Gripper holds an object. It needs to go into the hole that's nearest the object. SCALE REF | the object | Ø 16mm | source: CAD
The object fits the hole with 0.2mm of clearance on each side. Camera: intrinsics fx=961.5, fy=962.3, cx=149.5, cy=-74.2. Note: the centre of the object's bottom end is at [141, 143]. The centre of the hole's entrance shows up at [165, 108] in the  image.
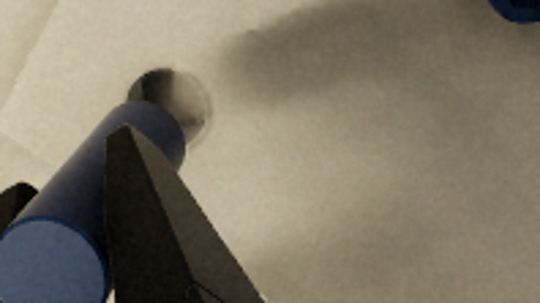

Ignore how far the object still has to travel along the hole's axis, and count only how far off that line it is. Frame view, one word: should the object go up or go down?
down
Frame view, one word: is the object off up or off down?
up
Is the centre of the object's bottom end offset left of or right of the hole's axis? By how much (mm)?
Right, 1.9 mm
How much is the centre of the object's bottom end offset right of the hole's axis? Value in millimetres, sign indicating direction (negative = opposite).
1.9
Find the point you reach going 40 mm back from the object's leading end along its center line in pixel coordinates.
[70, 244]
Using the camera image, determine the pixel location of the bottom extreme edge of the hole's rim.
[165, 148]
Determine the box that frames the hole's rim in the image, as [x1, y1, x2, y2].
[126, 69, 205, 148]
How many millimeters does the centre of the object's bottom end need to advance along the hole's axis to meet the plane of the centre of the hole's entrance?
28.6 mm
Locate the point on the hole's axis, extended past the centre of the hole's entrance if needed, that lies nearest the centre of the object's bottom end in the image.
[131, 157]
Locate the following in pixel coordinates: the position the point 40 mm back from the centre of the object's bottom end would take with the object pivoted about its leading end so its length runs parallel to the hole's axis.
[72, 242]
